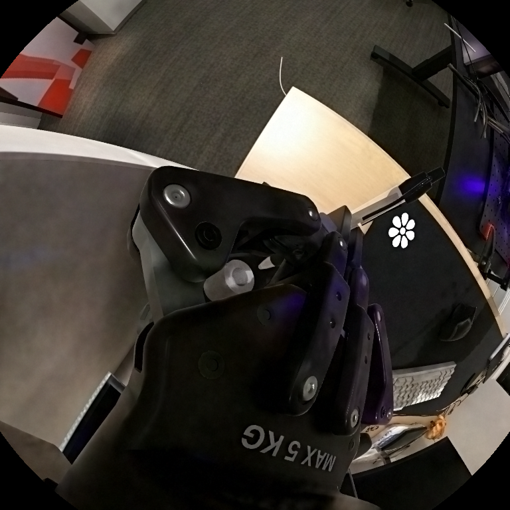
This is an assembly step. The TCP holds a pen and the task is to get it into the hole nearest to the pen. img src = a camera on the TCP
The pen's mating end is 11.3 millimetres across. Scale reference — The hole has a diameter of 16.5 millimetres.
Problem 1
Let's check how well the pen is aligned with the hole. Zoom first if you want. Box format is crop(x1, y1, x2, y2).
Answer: crop(220, 220, 320, 320)
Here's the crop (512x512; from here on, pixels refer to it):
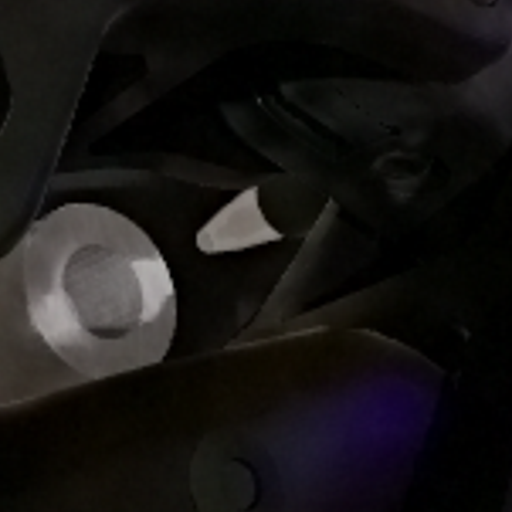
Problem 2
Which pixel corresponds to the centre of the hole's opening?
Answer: (103, 291)
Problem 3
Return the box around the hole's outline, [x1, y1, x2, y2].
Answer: [62, 244, 143, 339]
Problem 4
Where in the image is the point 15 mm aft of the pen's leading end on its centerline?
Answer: (272, 209)
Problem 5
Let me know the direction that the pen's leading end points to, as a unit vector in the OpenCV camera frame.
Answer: [-0.64, 0.36, 0.68]
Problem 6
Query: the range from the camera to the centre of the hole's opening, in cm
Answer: 18.4 cm
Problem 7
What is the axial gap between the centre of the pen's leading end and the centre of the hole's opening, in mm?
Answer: 22.9 mm
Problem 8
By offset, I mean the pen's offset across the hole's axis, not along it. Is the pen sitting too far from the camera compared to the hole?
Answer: Yes
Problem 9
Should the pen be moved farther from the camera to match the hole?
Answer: No
